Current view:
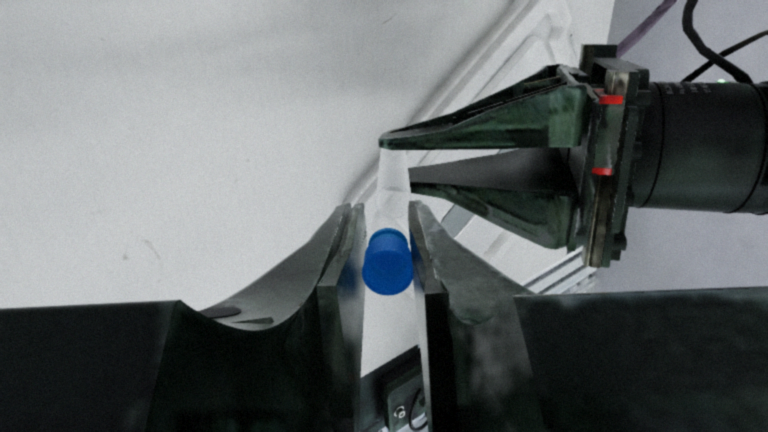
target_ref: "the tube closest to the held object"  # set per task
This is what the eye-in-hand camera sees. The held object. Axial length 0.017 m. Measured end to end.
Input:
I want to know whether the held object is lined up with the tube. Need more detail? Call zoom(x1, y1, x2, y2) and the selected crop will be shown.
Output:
zoom(310, 150, 460, 300)
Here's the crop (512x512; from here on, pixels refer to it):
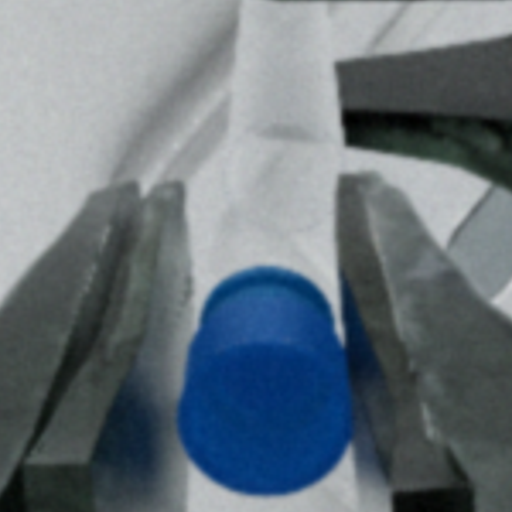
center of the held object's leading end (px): [267, 319]
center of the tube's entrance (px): [285, 177]
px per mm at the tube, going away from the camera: 9.7
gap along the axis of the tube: 28.7 mm
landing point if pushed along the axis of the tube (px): [268, 196]
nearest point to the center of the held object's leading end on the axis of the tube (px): [287, 297]
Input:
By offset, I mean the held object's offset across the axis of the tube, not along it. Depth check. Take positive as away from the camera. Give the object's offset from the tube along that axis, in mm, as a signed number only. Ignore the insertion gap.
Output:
+2.0
